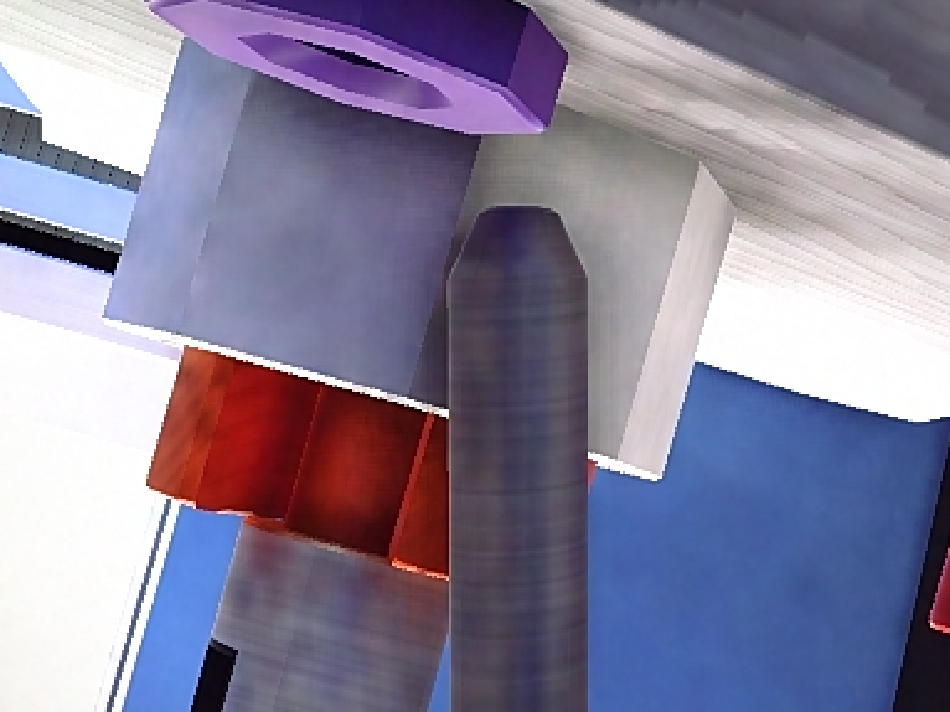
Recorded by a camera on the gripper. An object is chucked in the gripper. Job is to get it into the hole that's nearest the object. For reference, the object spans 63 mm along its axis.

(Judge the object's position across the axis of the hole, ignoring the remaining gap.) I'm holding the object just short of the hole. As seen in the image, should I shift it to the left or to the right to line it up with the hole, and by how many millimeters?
To the left, 10 mm

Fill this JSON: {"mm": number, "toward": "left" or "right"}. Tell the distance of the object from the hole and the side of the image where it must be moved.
{"mm": 10, "toward": "left"}

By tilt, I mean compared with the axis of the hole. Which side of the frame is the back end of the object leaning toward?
Right

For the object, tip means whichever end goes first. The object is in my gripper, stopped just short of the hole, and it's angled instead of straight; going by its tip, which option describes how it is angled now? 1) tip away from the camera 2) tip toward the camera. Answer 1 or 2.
2

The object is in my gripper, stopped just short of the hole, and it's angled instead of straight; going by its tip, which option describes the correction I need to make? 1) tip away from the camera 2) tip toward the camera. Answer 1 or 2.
1

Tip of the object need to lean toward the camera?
No

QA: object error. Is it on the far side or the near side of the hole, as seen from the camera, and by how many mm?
Far side, 4 mm
